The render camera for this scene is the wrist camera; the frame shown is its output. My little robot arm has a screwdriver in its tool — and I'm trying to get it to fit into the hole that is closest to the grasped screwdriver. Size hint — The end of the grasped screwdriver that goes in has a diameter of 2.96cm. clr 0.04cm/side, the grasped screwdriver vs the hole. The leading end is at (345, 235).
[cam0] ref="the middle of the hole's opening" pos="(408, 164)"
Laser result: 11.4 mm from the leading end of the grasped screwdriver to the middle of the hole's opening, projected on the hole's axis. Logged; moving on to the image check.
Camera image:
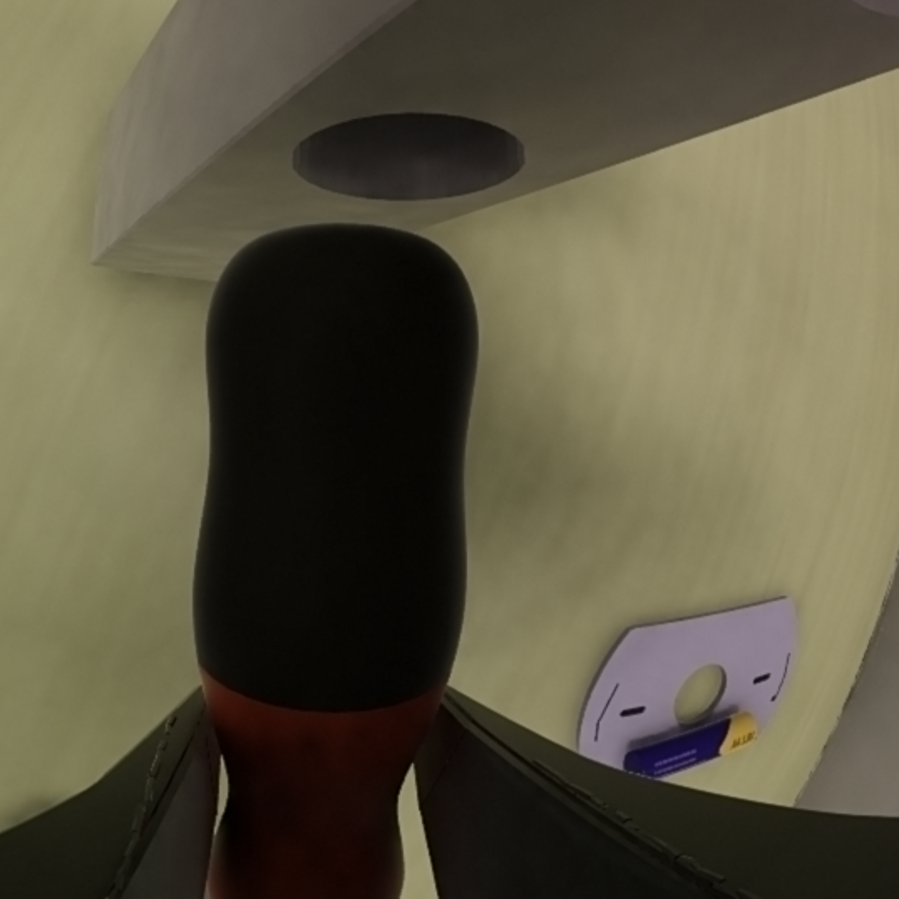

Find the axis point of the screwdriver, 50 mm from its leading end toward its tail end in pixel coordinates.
(324, 666)
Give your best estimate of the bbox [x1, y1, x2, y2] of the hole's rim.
[291, 112, 525, 200]
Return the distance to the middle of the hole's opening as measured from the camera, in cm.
8.0 cm
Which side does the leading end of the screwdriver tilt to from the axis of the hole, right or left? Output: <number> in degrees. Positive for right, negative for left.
+1
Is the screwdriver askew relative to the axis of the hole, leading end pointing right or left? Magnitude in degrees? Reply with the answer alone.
Right, 1°
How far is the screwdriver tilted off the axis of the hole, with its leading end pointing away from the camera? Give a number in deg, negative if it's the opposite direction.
-1
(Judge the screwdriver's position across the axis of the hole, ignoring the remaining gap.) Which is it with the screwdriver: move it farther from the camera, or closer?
Move it farther from the camera, 8 mm.
